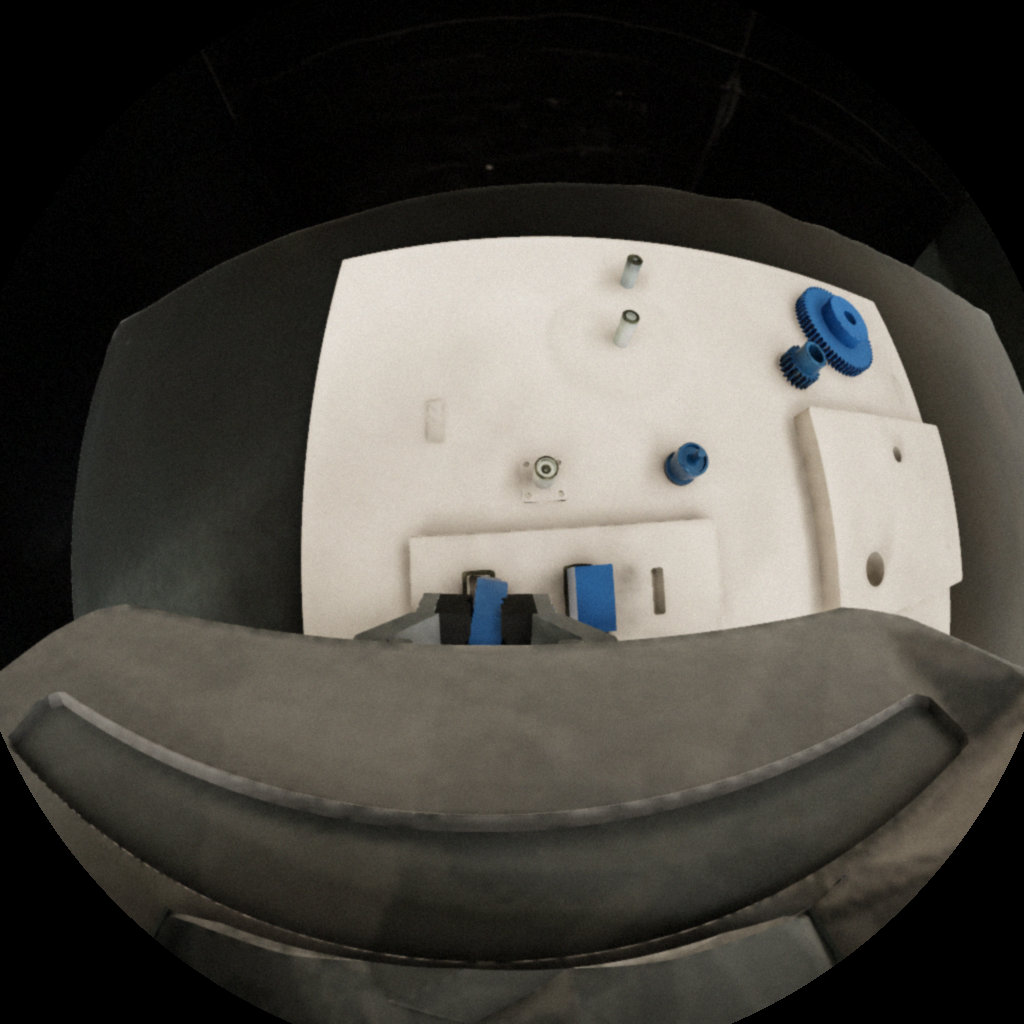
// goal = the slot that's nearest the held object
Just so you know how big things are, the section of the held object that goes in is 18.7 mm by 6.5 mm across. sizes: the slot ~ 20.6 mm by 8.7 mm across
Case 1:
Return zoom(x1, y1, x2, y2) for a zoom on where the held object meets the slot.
zoom(440, 550, 570, 680)
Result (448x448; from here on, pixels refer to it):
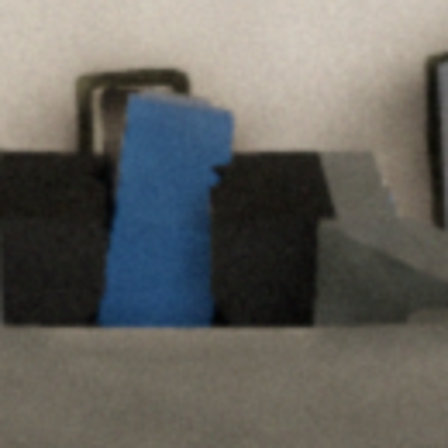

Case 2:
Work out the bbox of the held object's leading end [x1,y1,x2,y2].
[115, 87, 210, 275]

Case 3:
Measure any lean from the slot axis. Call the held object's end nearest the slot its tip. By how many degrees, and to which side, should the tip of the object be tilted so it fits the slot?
4° to the right

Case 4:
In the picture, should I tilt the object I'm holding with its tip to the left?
No

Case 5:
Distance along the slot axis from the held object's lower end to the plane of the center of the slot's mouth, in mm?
Unclear when looking along the axis: probably 0 to 12 mm. A look from the side would help.

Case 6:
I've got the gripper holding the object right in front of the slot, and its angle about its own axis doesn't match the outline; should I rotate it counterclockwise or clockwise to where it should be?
Rotate it 13° counterclockwise.

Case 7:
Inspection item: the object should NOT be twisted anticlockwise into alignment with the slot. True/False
False

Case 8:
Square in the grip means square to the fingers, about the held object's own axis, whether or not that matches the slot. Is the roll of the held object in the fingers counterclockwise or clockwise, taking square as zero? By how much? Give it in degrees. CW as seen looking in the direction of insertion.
Clockwise, 9 degrees

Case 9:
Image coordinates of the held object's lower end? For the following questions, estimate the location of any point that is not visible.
[162, 183]

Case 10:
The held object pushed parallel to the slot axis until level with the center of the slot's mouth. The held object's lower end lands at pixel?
[164, 181]

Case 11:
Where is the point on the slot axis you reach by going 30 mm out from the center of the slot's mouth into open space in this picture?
[102, 209]

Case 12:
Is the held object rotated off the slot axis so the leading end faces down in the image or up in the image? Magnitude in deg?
Up, 14 degrees

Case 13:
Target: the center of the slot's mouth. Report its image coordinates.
[137, 187]

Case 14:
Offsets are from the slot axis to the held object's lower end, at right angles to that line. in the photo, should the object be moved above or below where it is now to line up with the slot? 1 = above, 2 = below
2

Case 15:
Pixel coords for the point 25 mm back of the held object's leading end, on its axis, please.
[160, 276]

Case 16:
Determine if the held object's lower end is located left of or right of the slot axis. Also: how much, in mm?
Right, 2.8 mm

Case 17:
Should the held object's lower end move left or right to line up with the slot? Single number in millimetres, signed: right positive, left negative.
-2.8

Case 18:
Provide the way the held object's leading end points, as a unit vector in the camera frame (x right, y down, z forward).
[-0.06, -0.07, 1.00]

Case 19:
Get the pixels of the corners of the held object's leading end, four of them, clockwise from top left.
[144, 87], [210, 98], [179, 275], [115, 265]
